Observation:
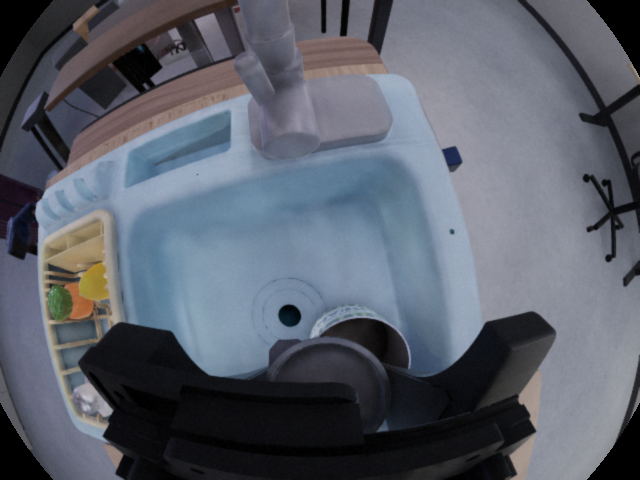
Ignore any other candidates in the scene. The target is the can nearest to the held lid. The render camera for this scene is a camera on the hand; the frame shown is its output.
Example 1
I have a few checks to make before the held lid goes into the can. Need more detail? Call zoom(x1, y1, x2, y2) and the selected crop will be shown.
zoom(190, 160, 510, 480)
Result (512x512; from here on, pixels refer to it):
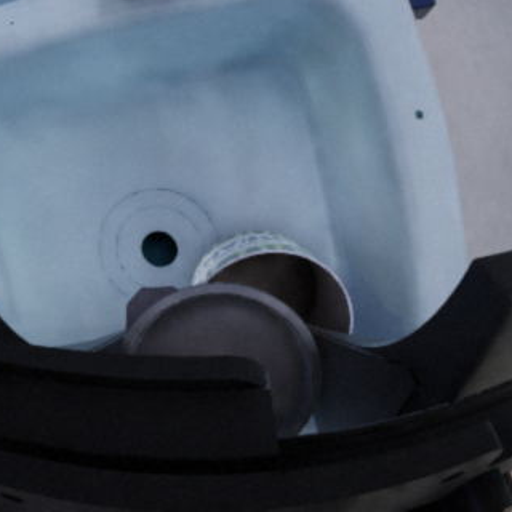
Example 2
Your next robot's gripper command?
Swing the held lid's back end 13° away from the camera, pivoting on its leading end. Shift the held lid 20.3 mm right and 7.9 mm toward the camera. Then guide it straight in.
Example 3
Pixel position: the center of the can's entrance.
(270, 332)
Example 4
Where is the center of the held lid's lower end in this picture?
(218, 375)
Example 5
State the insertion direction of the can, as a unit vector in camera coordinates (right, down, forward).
[0.01, 0.13, 0.99]
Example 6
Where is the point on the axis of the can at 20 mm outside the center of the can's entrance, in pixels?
(279, 355)
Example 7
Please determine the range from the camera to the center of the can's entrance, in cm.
14.7 cm
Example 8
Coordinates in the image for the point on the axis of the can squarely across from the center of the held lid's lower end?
(275, 343)
